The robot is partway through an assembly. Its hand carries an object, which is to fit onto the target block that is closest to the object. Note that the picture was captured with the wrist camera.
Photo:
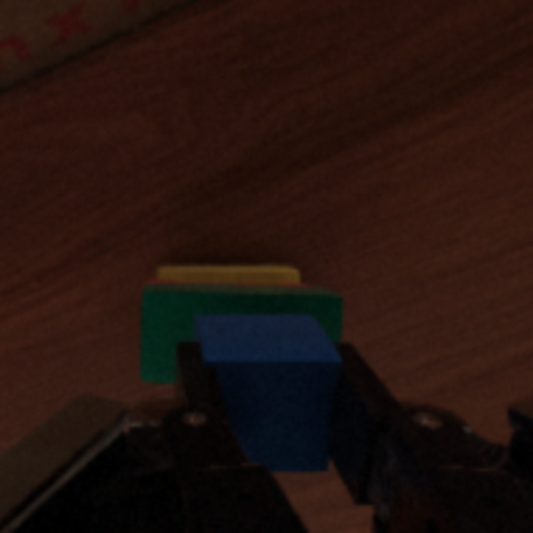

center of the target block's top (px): (239, 340)
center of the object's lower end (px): (248, 364)
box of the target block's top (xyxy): [139, 290, 345, 391]
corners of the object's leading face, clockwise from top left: (193, 313), (313, 313), (300, 413), (189, 412)
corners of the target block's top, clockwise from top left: (141, 290), (345, 294), (337, 391), (139, 383)
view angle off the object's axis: 27°

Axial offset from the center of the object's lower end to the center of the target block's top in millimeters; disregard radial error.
Can't tell exactly from nearly end-on: about 9 to 31 mm. A side view would settle it.
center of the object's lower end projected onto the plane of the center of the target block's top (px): (239, 347)
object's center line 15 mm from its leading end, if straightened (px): (255, 377)

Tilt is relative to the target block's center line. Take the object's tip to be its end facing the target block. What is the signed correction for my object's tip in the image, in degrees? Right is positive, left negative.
4°

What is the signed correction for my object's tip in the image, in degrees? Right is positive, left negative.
4°

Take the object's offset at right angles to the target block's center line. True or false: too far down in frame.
True

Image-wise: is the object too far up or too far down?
Too far down

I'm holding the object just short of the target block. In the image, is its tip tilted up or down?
Up

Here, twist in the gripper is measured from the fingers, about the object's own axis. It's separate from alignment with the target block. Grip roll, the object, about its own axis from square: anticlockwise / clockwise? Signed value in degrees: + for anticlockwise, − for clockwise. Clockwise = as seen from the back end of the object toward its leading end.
0

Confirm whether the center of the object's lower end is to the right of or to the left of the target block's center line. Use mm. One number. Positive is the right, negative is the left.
+0.3
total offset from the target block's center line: 2.1 mm
